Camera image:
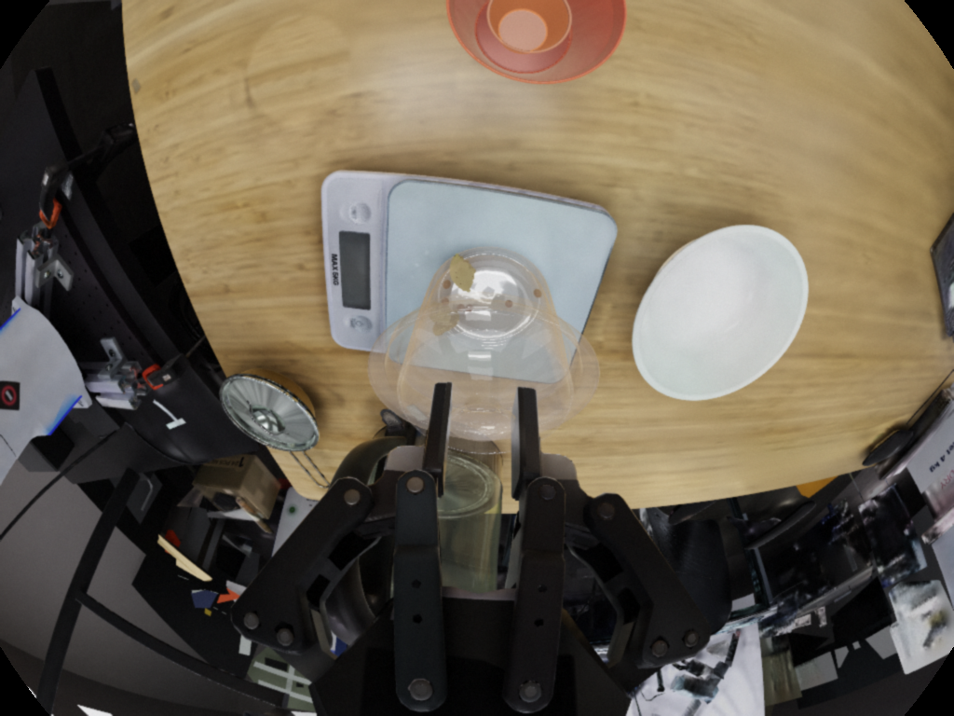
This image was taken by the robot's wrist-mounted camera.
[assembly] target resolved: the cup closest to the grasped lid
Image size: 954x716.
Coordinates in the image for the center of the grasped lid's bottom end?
(483, 361)
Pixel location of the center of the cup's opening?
(484, 401)
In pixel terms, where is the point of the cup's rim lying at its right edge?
(569, 404)
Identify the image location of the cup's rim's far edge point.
(482, 453)
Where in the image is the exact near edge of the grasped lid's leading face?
(486, 290)
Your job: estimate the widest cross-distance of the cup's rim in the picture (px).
171 px
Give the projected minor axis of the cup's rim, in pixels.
120 px
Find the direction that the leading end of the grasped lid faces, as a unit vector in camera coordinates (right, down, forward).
[0.04, -0.79, 0.61]
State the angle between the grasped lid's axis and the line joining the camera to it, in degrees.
52.7 deg
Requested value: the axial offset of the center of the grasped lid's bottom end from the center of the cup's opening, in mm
9.5 mm
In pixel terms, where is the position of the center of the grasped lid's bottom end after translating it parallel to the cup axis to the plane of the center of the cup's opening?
(484, 347)
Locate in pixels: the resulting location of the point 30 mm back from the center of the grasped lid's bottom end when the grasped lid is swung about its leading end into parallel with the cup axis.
(481, 415)
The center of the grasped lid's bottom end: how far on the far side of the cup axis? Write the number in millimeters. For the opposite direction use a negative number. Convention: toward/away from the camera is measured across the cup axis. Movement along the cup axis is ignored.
-33.9
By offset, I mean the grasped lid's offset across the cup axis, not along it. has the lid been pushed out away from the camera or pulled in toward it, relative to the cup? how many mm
pulled in toward the camera, 33.9 mm
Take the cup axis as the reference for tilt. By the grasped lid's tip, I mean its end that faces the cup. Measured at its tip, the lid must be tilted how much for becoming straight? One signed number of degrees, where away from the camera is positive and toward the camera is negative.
+12.6°
